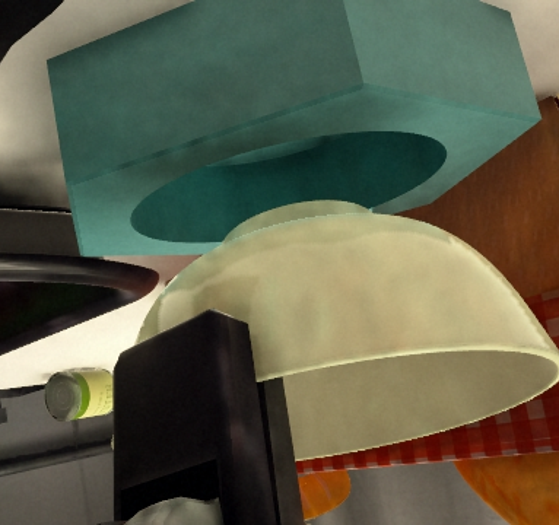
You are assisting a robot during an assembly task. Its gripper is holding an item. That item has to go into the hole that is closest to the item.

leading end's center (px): (298, 239)
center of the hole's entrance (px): (287, 196)
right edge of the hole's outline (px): (445, 161)
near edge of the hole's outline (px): (275, 144)
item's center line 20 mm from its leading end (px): (317, 331)
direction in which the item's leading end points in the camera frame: [-0.15, -0.90, 0.40]
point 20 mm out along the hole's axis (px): (305, 277)
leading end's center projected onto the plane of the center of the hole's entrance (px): (282, 167)
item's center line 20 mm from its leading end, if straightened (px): (319, 335)
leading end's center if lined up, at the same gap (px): (301, 259)
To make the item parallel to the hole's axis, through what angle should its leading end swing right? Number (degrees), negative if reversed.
-0.7
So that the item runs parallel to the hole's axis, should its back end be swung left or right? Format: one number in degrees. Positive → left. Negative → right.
-0.7
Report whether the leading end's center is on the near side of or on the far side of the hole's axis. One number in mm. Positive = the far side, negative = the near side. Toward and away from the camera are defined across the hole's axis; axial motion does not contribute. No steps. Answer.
-23
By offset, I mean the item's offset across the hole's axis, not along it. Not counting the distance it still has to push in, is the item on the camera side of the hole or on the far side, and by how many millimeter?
On the camera side, 23 mm.
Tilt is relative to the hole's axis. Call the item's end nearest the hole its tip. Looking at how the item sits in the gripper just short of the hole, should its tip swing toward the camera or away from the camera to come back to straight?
Its tip should swing 12.5° toward the camera.
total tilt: 12.5°
